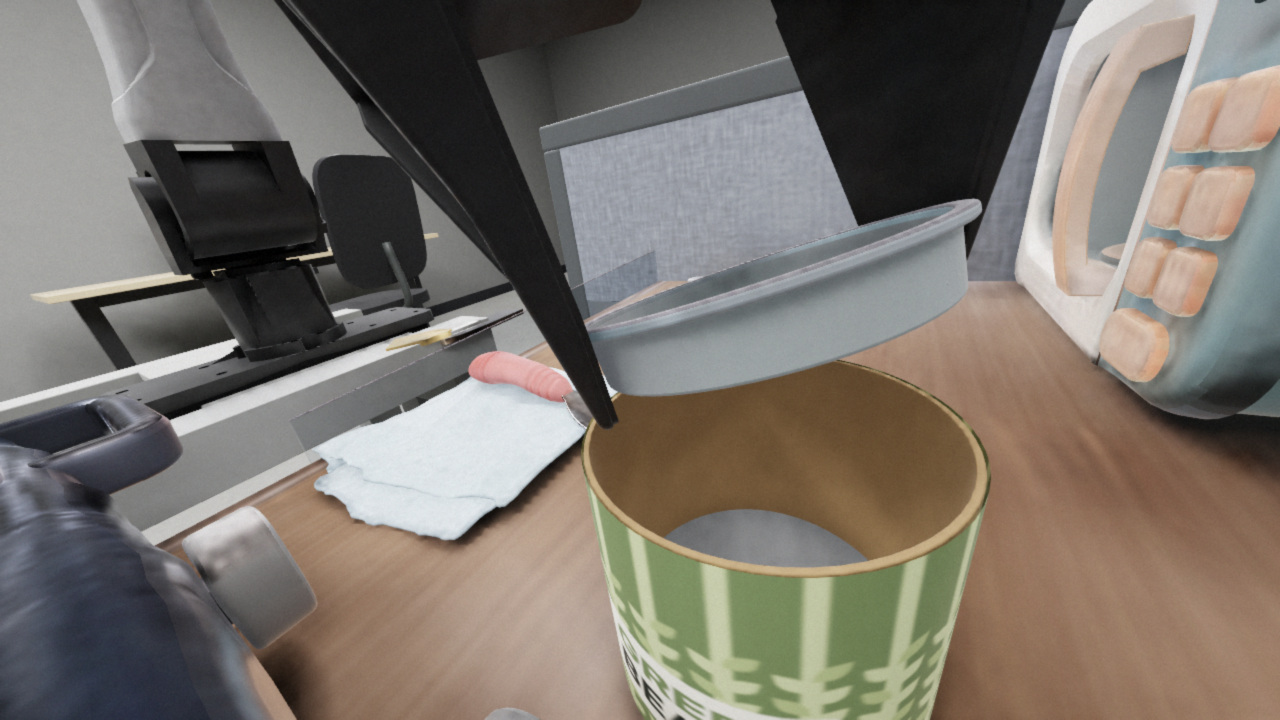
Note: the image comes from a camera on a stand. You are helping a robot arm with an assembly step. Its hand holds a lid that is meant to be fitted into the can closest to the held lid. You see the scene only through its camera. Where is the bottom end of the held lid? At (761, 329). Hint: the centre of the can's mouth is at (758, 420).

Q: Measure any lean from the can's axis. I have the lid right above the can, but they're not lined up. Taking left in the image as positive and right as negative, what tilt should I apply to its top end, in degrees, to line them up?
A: -14°

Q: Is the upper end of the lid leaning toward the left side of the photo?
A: Yes

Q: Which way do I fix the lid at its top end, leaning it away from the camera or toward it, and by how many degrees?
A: Toward the camera, 8°

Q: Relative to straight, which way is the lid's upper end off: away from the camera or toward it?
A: Its upper end is off away from the camera.

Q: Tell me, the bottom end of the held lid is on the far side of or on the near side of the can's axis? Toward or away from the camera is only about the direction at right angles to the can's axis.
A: Far side

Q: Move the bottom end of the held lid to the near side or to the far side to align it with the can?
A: Near side

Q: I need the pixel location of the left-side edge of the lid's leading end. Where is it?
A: (617, 368)

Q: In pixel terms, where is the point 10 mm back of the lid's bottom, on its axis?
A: (746, 275)

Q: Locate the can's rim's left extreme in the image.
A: (598, 416)

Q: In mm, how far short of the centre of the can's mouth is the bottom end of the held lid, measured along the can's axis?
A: 14 mm
